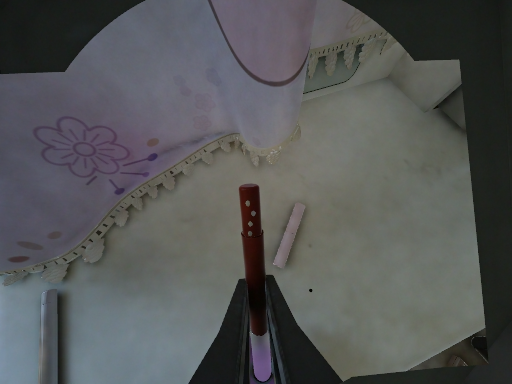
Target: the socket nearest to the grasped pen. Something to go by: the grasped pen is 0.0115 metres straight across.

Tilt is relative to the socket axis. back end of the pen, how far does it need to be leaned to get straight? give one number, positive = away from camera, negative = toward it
+6°
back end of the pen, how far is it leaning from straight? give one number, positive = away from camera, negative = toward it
-6°
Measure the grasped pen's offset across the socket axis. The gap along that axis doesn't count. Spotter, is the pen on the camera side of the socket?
Yes
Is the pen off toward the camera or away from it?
toward
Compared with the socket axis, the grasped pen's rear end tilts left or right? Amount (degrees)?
Right, 1°
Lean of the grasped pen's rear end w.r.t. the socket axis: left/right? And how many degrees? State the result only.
Right, 1°
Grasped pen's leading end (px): [262, 370]
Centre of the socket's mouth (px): [262, 368]
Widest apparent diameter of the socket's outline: 26 px
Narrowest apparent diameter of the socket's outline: 21 px
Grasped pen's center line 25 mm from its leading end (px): [260, 344]
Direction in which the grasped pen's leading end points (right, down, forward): [0.06, 0.96, 0.28]
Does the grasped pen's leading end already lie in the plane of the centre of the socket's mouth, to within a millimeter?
No
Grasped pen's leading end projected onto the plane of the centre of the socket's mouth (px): [263, 374]
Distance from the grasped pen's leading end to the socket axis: 3.1 mm
